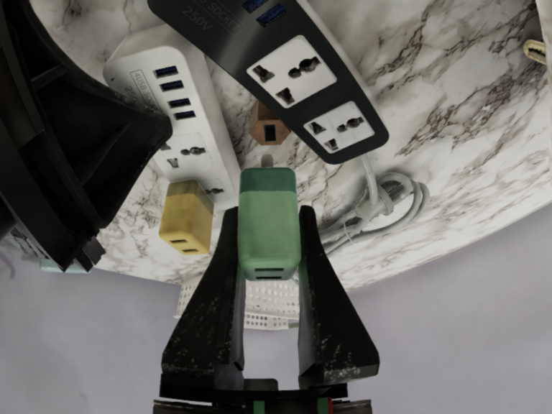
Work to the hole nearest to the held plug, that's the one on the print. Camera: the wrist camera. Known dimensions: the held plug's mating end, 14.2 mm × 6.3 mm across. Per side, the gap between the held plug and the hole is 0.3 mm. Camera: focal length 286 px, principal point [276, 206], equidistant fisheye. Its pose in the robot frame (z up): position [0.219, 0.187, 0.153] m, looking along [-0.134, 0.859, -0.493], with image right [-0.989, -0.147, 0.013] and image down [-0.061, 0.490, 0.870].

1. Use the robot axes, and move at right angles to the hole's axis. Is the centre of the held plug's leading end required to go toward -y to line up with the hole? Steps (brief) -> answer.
Move to the right ≈ 1.7 mm, along [-0.99, -0.12, 0.00]
Move further from the camera ≈ 8.1 mm, along [-0.12, 0.99, 0.00]
y: 1.7 × -0.12 + 8.1 × 0.99 = 7.8 mm
Final answer: no
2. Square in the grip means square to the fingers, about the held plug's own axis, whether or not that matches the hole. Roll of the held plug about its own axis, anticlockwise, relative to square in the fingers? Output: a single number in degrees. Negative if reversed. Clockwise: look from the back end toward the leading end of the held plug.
-1
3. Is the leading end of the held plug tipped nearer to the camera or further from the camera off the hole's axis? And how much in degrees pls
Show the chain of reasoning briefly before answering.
Leading end at [266, 161]
50 mm back along its center line: [268, 249]
If it were straight, that would be at [266, 246]
The difference has a component of 2.7 px further from the camera
At about 0.77 px/mm, that's 2.7 / 0.77 = 3.5 mm
Its back end leans asin(3.5 / 50) = 4° that way, so its leading end points nearer to the camera
Final answer: nearer, 4 degrees
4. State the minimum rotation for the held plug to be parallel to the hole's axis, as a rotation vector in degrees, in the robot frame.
[4, 1, 0]
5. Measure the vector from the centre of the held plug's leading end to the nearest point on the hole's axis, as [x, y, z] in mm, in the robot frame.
[-2.7, 7.9, 0.0]
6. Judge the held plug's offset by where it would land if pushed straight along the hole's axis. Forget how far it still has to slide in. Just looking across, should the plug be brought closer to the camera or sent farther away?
farther away
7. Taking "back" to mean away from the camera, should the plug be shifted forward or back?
back
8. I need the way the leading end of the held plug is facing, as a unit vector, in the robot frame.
[0.03, -0.07, -1.00]
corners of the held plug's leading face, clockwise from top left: [262, 153], [272, 153], [271, 168], [262, 168]
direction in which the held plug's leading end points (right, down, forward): [-0.03, -0.90, 0.43]
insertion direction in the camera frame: [-0.01, -0.87, 0.49]
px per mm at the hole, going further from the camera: 1.1
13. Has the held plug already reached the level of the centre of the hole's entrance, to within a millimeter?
no
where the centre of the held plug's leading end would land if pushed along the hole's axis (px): [267, 124]
